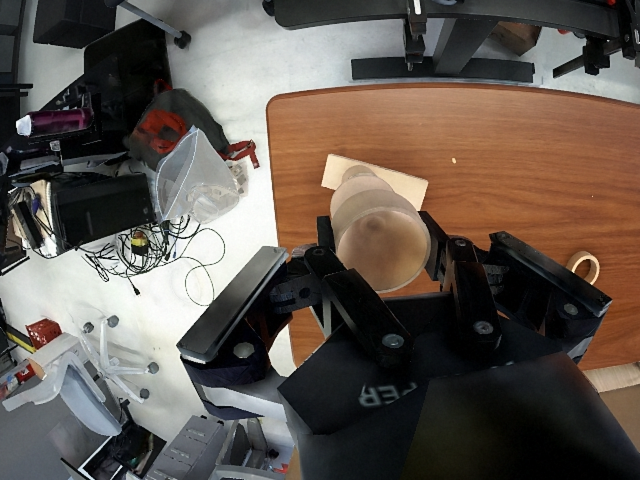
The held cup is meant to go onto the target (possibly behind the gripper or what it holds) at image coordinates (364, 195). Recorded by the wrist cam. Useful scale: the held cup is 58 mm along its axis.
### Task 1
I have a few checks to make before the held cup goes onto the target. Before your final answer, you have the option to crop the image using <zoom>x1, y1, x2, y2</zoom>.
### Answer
<zoom>280, 140, 430, 290</zoom>
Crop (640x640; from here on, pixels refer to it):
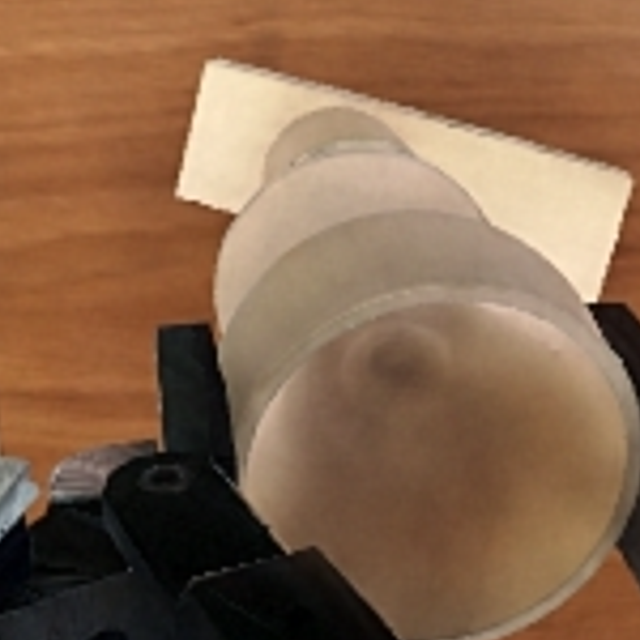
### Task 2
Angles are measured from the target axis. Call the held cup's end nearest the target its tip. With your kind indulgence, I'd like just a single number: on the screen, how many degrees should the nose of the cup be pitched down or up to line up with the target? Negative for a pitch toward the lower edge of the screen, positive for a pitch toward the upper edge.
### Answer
-11°
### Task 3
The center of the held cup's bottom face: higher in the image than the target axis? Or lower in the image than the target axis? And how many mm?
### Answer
Lower, 3.2 mm
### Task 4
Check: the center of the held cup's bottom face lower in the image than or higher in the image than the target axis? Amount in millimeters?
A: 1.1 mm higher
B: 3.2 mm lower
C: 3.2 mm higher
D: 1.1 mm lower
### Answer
B
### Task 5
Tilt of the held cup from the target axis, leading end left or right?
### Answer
Left
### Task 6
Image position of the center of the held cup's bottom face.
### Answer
(357, 282)
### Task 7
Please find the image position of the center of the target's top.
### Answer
(358, 235)
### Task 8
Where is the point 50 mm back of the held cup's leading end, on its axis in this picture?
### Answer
(426, 449)
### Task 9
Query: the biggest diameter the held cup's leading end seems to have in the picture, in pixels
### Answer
283 px
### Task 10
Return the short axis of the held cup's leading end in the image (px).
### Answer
259 px
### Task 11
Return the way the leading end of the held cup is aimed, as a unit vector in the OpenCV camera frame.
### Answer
[-0.03, -0.47, 0.88]
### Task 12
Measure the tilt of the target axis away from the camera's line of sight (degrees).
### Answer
11°
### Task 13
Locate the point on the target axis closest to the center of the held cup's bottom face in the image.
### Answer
(341, 259)
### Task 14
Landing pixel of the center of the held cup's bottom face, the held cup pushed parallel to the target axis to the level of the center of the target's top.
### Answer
(372, 255)
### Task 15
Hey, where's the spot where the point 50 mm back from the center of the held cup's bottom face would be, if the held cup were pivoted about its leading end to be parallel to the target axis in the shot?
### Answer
(306, 368)
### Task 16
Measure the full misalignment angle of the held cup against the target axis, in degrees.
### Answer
19°
